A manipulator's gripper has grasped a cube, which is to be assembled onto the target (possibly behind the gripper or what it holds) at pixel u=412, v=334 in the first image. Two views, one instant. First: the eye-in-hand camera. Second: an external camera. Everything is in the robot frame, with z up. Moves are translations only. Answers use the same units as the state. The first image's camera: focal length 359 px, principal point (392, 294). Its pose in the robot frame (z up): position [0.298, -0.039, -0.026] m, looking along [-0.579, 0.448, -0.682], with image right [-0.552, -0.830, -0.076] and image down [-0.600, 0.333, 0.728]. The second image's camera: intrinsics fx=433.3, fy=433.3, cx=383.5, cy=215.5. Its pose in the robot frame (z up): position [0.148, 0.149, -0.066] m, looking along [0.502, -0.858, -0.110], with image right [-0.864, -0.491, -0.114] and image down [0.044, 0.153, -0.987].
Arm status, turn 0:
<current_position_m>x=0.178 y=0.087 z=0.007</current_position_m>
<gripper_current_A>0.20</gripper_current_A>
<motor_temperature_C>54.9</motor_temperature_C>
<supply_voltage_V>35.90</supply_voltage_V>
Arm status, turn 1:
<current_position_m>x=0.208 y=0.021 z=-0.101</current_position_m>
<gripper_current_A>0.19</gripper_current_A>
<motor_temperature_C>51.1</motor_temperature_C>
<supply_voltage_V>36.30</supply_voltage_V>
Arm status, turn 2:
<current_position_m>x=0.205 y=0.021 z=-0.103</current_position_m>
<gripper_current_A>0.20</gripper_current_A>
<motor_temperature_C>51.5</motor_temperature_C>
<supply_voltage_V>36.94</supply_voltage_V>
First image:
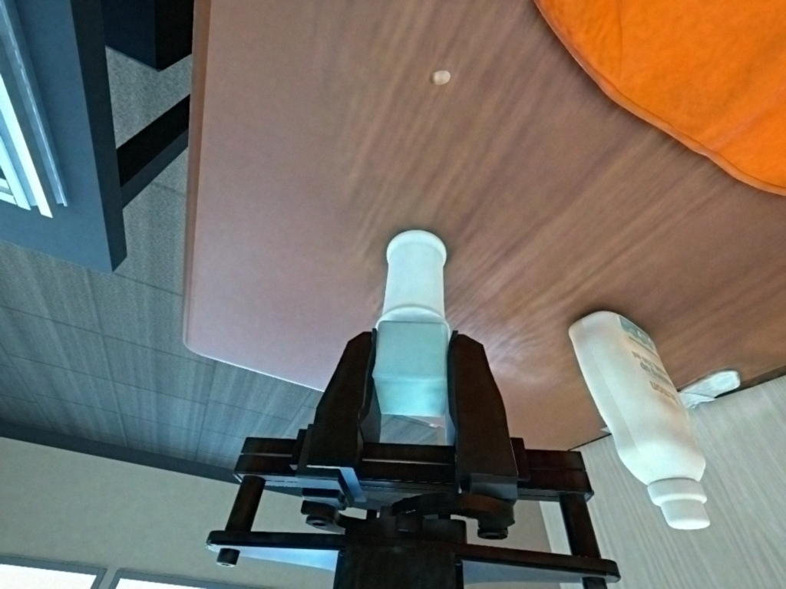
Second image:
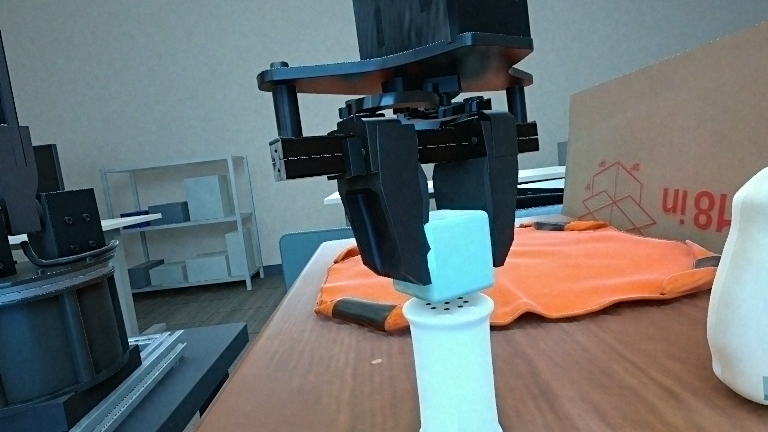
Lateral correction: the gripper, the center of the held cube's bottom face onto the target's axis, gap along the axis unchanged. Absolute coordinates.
x=0.204 y=0.022 z=-0.103
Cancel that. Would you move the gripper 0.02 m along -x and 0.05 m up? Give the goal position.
x=0.185 y=0.021 z=-0.053
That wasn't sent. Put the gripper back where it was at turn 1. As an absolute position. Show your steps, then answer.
Now at x=0.205 y=0.021 z=-0.103
Move by x=0.003 y=0.000 z=0.002
x: 0.205 + 0.003 = 0.208
y: 0.021 + 0.000 = 0.021
z: -0.103 + 0.002 = -0.101
Answer: x=0.208 y=0.021 z=-0.101
